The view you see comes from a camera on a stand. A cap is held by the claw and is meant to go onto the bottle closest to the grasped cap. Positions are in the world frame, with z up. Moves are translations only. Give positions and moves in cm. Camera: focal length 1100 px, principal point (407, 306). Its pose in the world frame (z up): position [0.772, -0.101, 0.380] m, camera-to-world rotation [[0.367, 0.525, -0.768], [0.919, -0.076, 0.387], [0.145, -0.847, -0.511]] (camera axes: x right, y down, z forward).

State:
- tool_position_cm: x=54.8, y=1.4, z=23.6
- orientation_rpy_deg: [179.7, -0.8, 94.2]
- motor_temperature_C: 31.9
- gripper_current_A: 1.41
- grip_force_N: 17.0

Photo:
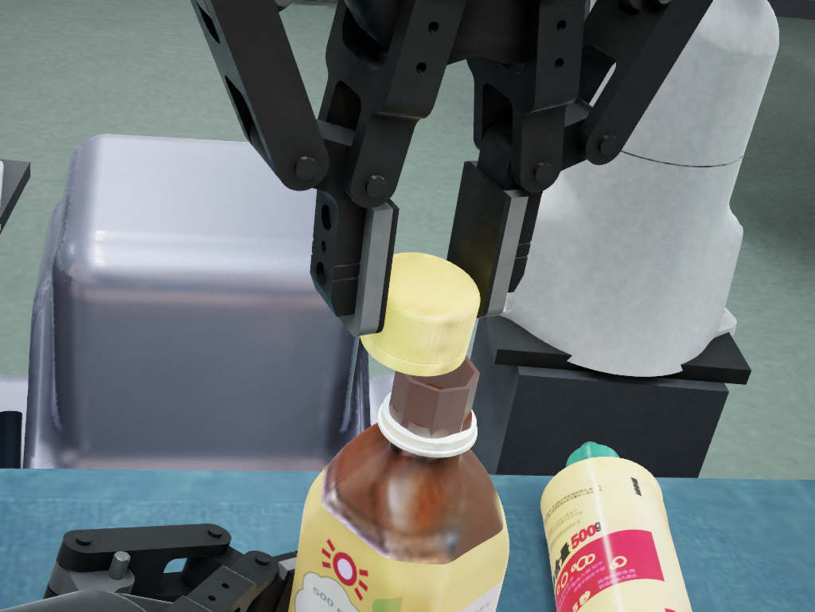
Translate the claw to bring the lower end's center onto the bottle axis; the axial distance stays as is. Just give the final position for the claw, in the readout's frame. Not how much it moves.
x=53.7, y=2.9, z=23.6
